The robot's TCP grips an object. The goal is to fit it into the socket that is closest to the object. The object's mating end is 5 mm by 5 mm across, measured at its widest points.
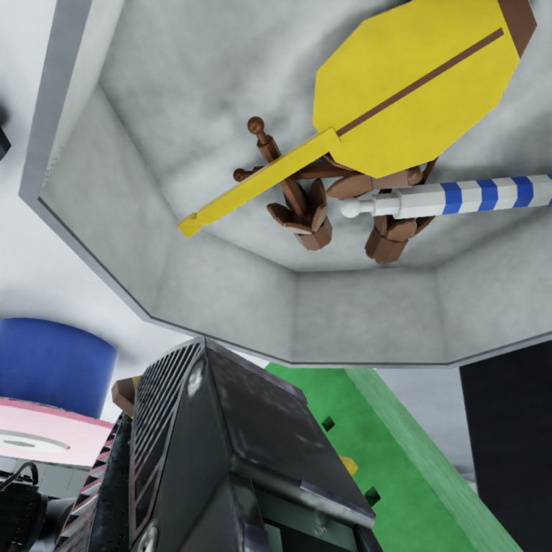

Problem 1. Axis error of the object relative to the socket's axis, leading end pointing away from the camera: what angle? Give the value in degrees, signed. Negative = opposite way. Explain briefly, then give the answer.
Leading end at (351, 468)
50 mm back along its center line: (254, 436)
If it were straight, that would be at (266, 440)
The difference has a component of 13.4 px farther from the camera
At about 2.2 px/mm, that's 13.4 / 2.2 = 6.1 mm
Its back end leans asin(6.1 / 50) = 7° that way, so its leading end points closer to the camera
Answer: -7
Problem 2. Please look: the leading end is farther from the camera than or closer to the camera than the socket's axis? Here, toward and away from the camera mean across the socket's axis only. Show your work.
Leading end at (351, 468), socket at (372, 496)
Gap along the axis ≈ 15.4 mm
Pushed straight in, it lands at (372, 474)
Its miss has a component of 3.7 px farther from the camera
Scale that way ≈ 2.23 px/mm
Offset = 3.7 / 2.23 = 1.7 mm
Answer: Farther
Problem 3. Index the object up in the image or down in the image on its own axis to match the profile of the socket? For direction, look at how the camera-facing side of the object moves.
Down
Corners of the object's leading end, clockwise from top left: (351, 458), (359, 467), (351, 478), (344, 468)
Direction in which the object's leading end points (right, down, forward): [0.73, 0.44, 0.52]
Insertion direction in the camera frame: [0.65, 0.45, 0.61]
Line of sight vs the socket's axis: 30°
